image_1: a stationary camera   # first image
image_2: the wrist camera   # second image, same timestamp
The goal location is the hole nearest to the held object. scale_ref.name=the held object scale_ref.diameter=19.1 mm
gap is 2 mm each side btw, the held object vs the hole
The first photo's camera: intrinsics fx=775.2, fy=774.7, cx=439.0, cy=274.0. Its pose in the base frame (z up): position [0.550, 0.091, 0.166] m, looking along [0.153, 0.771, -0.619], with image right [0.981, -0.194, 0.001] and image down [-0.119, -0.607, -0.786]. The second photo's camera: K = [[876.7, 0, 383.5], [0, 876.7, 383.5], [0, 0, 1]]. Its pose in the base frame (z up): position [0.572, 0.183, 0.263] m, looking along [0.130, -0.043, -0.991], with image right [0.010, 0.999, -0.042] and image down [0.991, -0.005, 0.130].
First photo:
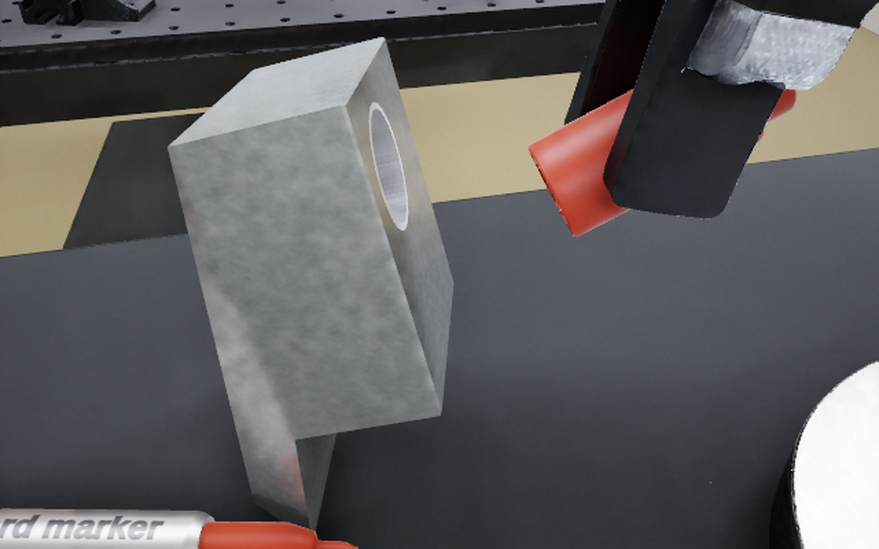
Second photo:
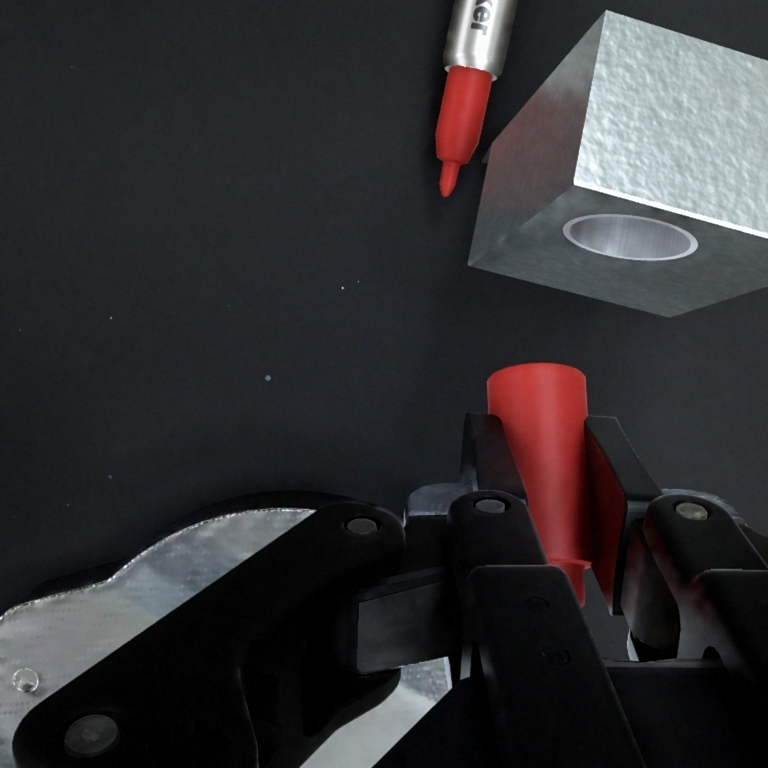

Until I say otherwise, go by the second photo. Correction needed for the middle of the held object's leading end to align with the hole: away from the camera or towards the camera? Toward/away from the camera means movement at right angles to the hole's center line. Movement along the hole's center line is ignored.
towards

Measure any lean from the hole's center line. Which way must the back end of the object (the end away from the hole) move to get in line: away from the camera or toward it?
Away from the camera

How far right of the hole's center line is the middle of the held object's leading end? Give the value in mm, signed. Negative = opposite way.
-13

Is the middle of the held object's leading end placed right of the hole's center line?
no

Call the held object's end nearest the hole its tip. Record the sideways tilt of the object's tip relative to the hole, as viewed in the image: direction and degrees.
Left, 13°
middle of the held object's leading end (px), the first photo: (550, 192)
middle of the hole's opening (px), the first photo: (389, 166)
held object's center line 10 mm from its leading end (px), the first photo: (600, 166)
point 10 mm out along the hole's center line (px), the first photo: (438, 155)
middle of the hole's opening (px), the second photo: (628, 238)
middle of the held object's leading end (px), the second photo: (535, 379)
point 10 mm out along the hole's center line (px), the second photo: (620, 287)
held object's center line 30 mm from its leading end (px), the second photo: (542, 530)
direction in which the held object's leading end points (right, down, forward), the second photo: [0.02, -0.94, 0.33]
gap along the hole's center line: 30 mm
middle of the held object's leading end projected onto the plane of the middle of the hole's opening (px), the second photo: (562, 235)
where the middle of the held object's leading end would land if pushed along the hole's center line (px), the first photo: (394, 225)
